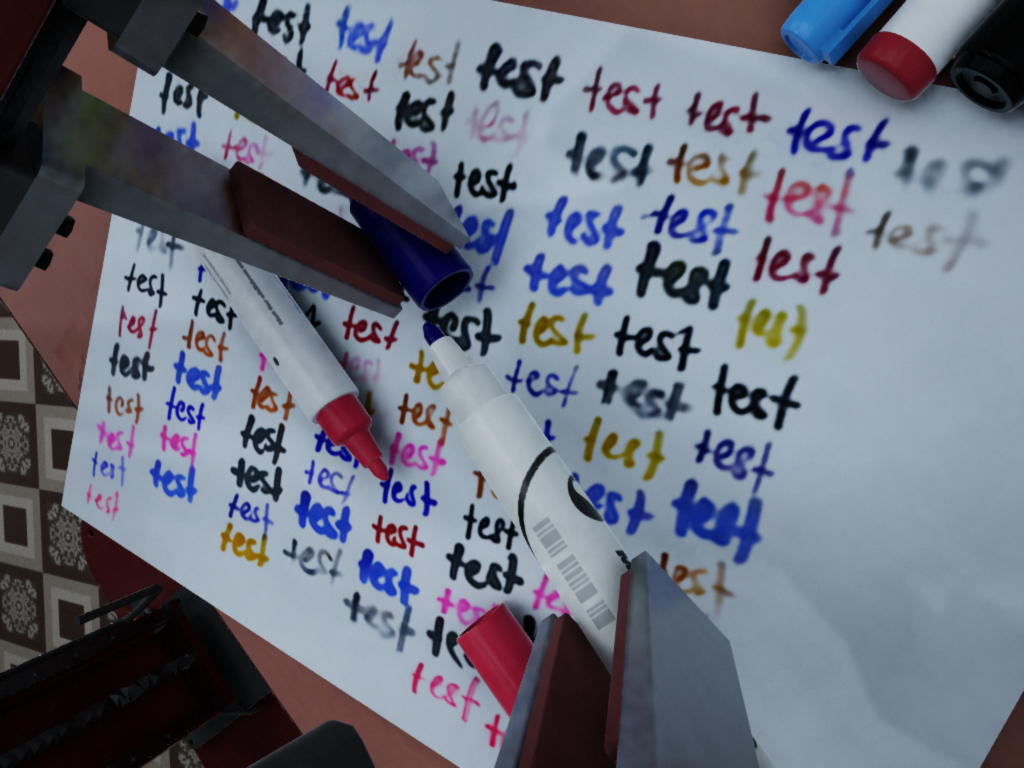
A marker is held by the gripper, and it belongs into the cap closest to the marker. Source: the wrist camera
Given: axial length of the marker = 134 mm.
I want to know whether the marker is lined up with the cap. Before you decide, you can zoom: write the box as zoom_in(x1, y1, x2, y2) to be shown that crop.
zoom_in(350, 260, 570, 480)
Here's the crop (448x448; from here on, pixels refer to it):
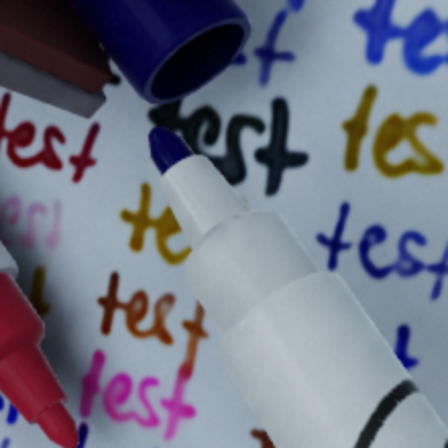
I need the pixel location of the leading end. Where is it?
(152, 127)
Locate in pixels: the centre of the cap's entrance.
(198, 62)
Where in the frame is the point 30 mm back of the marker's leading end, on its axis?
(293, 337)
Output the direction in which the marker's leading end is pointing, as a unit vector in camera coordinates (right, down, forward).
[-0.54, -0.78, 0.30]
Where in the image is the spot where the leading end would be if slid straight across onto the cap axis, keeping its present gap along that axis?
(226, 99)
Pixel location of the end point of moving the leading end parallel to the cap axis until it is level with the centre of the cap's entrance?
(123, 87)
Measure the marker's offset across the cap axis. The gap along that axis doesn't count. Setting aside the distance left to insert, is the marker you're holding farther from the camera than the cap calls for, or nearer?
Nearer
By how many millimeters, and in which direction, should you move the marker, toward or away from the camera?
7.4 mm away from the camera
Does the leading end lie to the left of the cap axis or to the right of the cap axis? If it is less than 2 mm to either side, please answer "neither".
Left
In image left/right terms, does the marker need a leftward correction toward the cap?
No
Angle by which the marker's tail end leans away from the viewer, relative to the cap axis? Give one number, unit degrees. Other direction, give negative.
-5.9
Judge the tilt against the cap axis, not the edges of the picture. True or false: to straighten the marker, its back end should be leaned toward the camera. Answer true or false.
false
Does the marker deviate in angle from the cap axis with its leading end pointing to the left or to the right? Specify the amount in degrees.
Right, 2.3°
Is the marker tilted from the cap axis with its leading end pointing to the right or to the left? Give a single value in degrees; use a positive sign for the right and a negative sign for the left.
2.3
